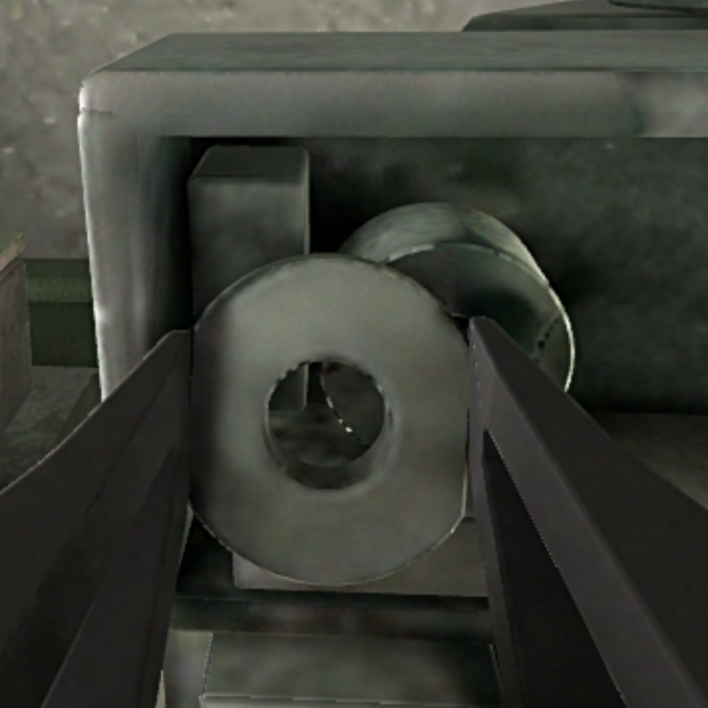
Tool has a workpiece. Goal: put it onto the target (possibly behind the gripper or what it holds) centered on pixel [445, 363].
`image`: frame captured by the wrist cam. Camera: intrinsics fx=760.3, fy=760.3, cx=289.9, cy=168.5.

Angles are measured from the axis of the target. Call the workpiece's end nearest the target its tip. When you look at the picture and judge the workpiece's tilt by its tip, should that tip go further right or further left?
The tip should go further right.
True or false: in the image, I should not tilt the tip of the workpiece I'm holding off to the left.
True
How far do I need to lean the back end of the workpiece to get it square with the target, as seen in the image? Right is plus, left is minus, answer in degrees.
-2°
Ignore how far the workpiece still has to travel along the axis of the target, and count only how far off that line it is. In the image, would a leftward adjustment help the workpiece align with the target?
No
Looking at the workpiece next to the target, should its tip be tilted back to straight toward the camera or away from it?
Its tip should be tilted back toward the camera.
